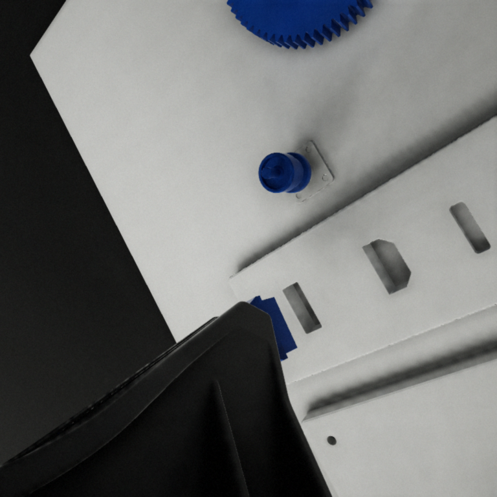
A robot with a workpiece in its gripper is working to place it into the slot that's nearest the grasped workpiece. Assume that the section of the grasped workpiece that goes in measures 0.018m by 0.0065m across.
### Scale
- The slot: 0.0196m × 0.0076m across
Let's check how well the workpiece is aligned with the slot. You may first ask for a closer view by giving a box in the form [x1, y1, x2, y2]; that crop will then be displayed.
[230, 250, 370, 390]
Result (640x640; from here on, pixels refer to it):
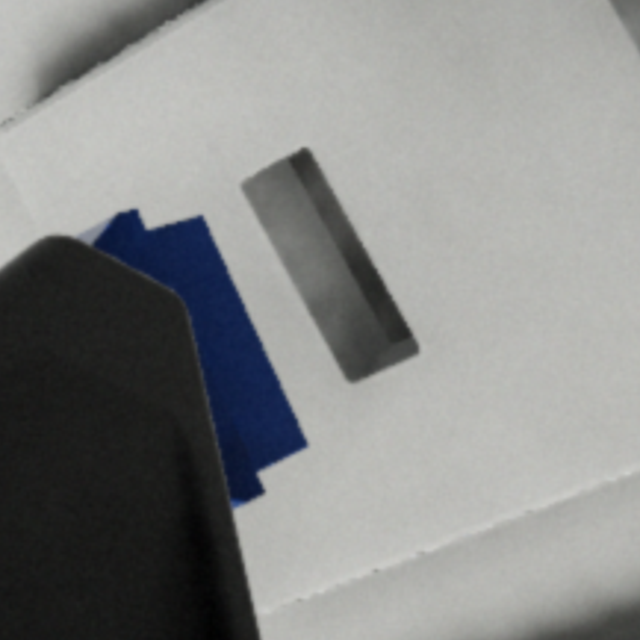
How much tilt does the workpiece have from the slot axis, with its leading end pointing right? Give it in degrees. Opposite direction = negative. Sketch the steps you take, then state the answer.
Leading end at (221, 345)
10 mm back along its center line: (146, 374)
If it were straight, that would be at (158, 392)
The difference has a component of 13.5 px left
At about 13.31 px/mm, that's 13.5 / 13.31 = 1.0 mm
Its tail end leans asin(1.0 / 10) = 6° that way, so its leading end points right
=> 6
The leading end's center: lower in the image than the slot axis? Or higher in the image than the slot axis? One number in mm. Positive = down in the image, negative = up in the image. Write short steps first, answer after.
Leading end at (221, 345), slot at (327, 265)
Gap along the axis ≈ 24.6 mm
Pushed straight in, it lands at (347, 251)
Its miss has a component of 16.7 px up in the image
Scale that way ≈ 11.39 px/mm
Offset = 16.7 / 11.39 = 1.5 mm
=> -1.5
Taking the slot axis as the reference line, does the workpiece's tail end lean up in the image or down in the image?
Up
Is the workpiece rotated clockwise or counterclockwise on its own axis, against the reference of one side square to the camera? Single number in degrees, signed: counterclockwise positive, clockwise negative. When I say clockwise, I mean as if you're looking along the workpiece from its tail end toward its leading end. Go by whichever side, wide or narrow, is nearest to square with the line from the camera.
4
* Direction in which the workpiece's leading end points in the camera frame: [0.57, -0.05, 0.82]
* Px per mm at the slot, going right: 11.2
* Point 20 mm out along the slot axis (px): (226, 340)
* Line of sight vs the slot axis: 28°
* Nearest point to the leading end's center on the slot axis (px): (200, 360)
